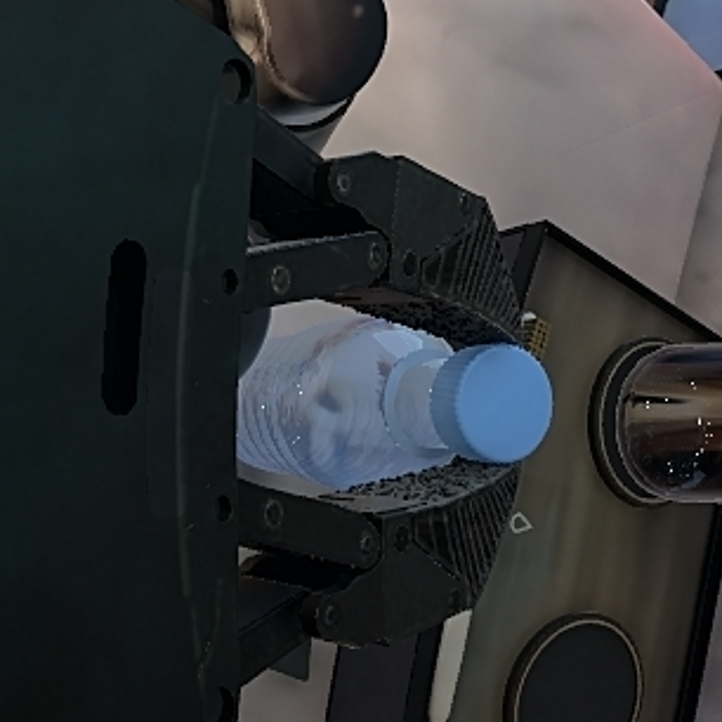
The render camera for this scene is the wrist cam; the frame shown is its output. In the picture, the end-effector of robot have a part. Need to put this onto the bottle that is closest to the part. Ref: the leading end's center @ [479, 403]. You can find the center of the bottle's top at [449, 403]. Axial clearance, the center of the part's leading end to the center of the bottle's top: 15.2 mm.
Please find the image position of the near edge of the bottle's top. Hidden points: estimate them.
[411, 403]

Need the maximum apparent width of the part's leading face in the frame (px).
115

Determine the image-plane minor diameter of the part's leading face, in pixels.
95

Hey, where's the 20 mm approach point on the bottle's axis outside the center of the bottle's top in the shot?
[490, 403]

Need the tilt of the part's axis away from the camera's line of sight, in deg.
31

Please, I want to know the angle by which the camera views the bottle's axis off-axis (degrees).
33

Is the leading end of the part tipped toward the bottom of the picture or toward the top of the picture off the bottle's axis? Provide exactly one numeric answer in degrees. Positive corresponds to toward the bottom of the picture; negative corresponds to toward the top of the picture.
-1

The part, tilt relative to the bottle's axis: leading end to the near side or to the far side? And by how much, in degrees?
3 deg to the far side
